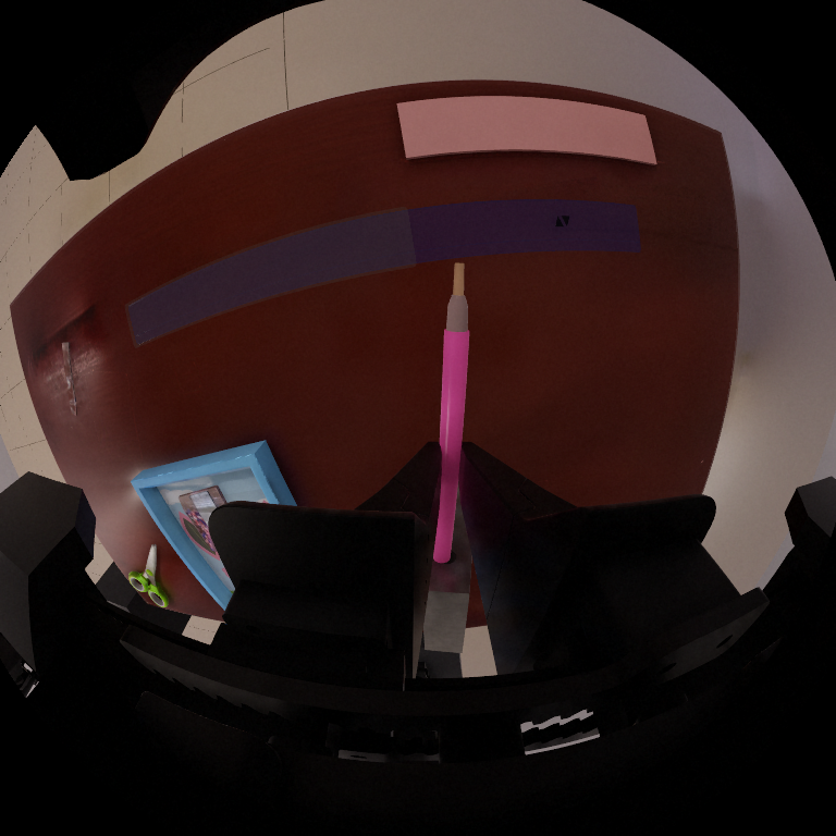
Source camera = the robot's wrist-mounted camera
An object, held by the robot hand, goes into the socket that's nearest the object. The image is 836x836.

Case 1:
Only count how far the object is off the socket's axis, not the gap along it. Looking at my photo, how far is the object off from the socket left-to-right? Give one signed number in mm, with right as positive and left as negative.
-2 mm
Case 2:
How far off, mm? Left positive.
2 mm
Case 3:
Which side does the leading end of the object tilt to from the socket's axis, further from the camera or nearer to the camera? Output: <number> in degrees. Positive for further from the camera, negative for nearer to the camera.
+1
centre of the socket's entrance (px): (446, 556)
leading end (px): (441, 556)
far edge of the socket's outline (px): (446, 549)
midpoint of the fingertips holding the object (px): (446, 456)
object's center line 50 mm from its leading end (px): (450, 451)
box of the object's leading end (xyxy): [432, 550, 450, 563]
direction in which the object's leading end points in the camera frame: [-0.02, 0.91, 0.41]
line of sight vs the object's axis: 42 degrees
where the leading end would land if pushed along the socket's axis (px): (441, 560)
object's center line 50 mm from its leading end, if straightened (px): (441, 450)
